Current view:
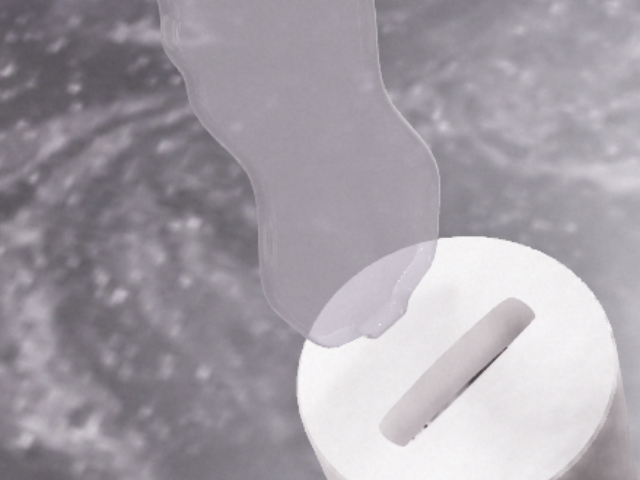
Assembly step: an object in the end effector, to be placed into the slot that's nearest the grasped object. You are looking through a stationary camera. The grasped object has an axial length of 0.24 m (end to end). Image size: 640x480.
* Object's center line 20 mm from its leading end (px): (343, 215)
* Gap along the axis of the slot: 1.2 mm
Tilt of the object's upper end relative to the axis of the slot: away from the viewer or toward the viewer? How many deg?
Away, 11 deg
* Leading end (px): (386, 326)
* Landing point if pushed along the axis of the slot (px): (388, 332)
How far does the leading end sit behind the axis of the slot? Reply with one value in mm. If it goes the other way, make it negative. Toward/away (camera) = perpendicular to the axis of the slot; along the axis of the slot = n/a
8.5
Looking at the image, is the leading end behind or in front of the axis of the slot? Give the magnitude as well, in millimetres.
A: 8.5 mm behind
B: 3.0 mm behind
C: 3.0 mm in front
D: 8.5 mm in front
A
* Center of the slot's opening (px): (456, 369)
